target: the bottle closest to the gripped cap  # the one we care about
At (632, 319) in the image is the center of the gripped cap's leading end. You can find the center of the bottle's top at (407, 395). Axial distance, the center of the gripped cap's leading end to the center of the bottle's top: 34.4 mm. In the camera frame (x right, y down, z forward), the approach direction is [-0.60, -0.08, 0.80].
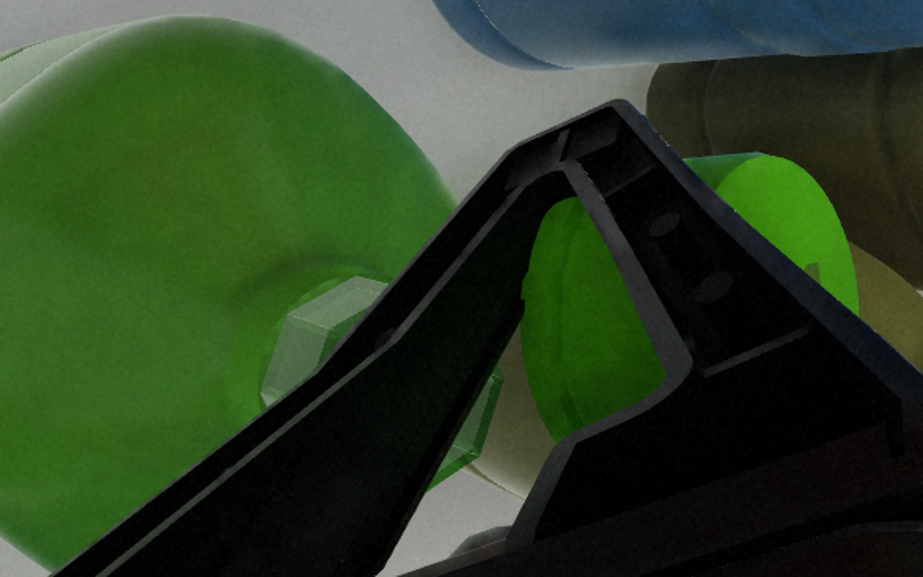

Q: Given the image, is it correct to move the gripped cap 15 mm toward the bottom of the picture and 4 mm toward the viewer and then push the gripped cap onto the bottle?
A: No. Tilt the gripped cap's back end 12° toward the bottom of the picture and 13° toward the viewer, pivoting on its leading end. Then make that move, and guide it straight on.
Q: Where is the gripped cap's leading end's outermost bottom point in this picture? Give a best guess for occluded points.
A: (610, 482)
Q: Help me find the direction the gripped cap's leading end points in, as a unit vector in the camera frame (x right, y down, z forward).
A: [-0.80, 0.06, 0.60]
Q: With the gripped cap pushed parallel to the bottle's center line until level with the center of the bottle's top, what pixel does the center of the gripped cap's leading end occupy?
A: (471, 284)
